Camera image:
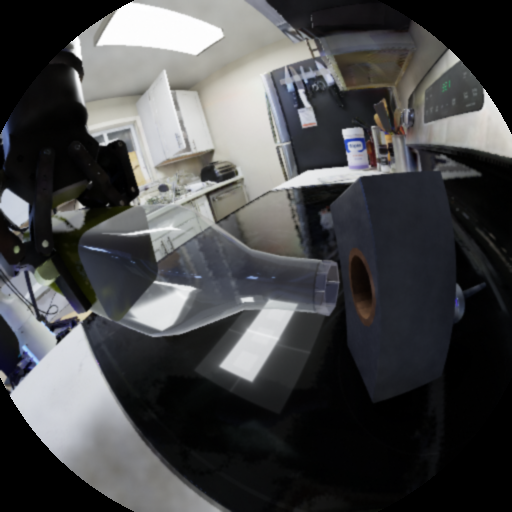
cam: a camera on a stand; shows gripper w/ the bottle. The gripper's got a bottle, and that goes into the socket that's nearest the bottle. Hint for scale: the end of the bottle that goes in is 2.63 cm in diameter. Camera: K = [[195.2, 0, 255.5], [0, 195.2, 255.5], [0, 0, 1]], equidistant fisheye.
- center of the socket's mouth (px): (360, 287)
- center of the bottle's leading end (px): (331, 287)
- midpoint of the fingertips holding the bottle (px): (116, 285)
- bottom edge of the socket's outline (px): (364, 318)
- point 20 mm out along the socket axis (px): (320, 295)
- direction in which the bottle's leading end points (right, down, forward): [0.99, 0.09, -0.14]
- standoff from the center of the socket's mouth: 14.7 mm
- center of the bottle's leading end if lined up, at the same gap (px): (331, 293)
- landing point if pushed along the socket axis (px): (360, 281)
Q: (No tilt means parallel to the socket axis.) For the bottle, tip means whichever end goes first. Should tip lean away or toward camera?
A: toward
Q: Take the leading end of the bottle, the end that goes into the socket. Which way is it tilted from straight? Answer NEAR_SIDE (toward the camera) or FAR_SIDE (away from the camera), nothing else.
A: FAR_SIDE
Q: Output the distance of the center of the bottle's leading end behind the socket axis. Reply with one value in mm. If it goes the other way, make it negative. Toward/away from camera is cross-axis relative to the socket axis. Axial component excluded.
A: -2.8
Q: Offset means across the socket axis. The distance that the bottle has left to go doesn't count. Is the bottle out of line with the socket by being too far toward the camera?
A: Yes
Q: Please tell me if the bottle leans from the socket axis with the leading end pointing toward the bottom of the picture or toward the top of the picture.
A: down
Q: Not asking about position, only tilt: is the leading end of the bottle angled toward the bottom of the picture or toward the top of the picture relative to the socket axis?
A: down
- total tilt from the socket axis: 16°
